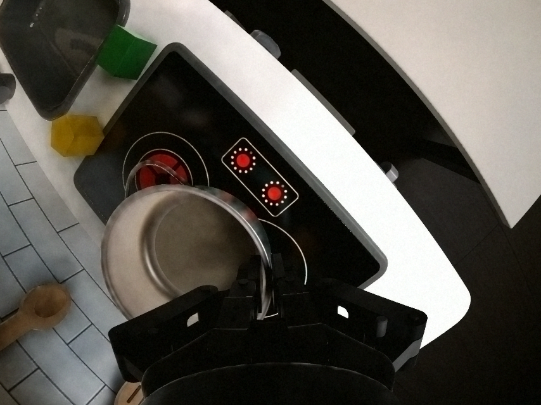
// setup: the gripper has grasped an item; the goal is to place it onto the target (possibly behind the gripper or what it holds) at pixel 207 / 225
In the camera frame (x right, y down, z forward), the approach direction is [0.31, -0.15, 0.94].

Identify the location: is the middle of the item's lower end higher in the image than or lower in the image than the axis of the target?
Lower

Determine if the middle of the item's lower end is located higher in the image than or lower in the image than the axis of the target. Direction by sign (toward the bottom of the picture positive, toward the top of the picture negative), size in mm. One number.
+11.2

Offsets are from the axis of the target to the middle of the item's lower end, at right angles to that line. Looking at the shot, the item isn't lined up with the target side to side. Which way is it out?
Right

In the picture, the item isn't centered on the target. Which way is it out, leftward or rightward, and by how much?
Rightward, 7.2 mm

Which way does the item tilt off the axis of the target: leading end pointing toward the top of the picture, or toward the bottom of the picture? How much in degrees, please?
7° down

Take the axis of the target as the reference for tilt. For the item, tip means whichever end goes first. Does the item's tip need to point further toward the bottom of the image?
No
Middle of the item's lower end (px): (202, 252)
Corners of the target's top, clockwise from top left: (172, 47), (383, 268), (238, 357), (75, 181)
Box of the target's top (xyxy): [75, 47, 383, 357]
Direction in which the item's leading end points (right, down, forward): [0.26, -0.03, 0.97]
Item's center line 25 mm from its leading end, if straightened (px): (190, 266)
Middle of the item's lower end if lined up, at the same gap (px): (194, 238)
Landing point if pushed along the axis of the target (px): (215, 237)
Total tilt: 7°
